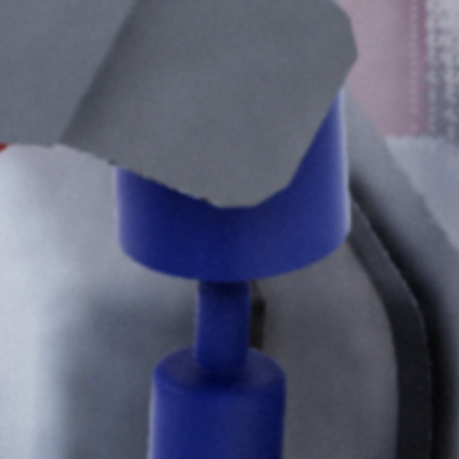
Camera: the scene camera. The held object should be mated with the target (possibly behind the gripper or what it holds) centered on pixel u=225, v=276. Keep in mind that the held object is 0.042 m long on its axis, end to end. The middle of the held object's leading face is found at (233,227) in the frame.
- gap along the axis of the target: 4 mm
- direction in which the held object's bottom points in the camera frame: [0.03, 0.93, 0.37]
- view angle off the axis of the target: 68 deg

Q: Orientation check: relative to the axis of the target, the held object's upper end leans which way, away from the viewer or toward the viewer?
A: toward
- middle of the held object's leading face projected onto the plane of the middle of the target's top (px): (230,275)
